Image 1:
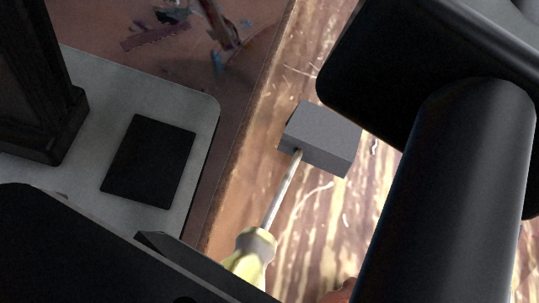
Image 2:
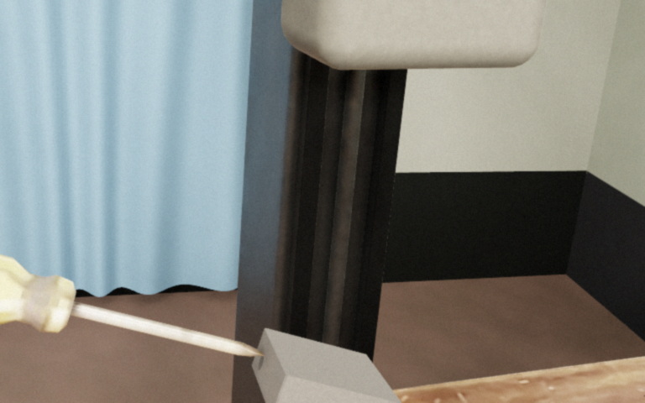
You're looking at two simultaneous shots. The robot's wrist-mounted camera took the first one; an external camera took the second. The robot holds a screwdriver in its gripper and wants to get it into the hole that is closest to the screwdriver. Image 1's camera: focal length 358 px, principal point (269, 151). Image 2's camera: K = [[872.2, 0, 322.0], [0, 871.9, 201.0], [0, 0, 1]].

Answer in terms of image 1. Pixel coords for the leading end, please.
(301, 148)
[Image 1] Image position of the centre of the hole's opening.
(296, 150)
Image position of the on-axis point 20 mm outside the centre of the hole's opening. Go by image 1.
(286, 171)
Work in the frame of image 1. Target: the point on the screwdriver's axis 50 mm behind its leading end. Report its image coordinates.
(273, 206)
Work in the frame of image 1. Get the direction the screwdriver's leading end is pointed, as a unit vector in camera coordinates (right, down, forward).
[0.35, -0.61, 0.72]
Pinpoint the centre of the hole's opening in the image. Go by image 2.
(260, 362)
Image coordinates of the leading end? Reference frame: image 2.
(263, 354)
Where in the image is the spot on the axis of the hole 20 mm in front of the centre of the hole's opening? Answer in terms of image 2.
(208, 349)
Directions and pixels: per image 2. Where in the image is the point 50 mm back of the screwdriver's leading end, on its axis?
(127, 321)
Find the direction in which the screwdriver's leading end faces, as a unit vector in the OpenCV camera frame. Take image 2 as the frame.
[0.93, 0.27, 0.26]
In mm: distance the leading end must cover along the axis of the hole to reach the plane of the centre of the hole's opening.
0.8 mm
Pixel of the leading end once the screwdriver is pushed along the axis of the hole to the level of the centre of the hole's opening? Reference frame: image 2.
(265, 354)
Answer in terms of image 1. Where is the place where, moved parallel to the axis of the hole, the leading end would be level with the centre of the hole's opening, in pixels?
(301, 147)
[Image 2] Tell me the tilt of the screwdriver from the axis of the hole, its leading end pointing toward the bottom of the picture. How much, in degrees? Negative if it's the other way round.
-0.6
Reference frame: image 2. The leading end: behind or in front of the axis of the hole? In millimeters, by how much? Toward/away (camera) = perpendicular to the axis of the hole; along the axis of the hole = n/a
in front, 3.5 mm
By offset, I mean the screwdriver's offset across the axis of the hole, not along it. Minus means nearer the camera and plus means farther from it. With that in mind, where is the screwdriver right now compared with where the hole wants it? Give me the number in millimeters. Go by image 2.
-3.5 mm
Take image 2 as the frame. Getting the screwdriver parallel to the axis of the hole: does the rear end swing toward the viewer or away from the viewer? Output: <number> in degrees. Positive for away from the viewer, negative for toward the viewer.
-0.5
